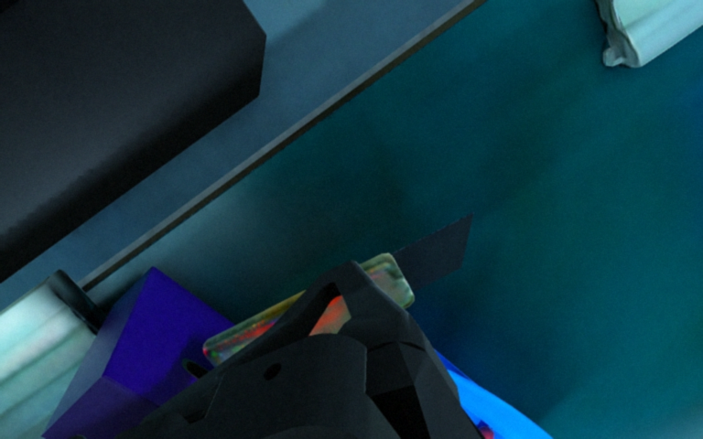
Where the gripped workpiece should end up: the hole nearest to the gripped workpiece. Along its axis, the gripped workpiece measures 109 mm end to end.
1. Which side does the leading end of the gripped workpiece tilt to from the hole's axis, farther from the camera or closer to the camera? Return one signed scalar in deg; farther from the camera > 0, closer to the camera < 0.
3

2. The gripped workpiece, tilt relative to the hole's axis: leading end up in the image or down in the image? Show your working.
Leading end at (219, 366)
50 mm back along its center line: (336, 308)
If it were straight, that would be at (313, 274)
The difference has a component of 40.0 px down in the image
At about 2.72 px/mm, that's 40.0 / 2.72 = 14.7 mm
Its rear end leans asin(14.7 / 50) = 17° that way, so its leading end points up in the image
Answer: up

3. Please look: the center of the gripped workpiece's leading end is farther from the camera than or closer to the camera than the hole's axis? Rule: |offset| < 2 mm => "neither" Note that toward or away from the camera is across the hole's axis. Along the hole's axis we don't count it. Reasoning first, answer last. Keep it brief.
Leading end at (219, 366), hole at (213, 381)
Gap along the axis ≈ 5.1 mm
Pushed straight in, it lands at (209, 375)
Its miss has a component of 1.1 px farther from the camera
Scale that way ≈ 1.44 px/mm
Offset = 1.1 / 1.44 = 0.8 mm
Answer: neither
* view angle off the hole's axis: 61°
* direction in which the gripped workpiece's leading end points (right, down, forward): [-0.89, 0.46, 0.10]
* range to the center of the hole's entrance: 17.7 cm
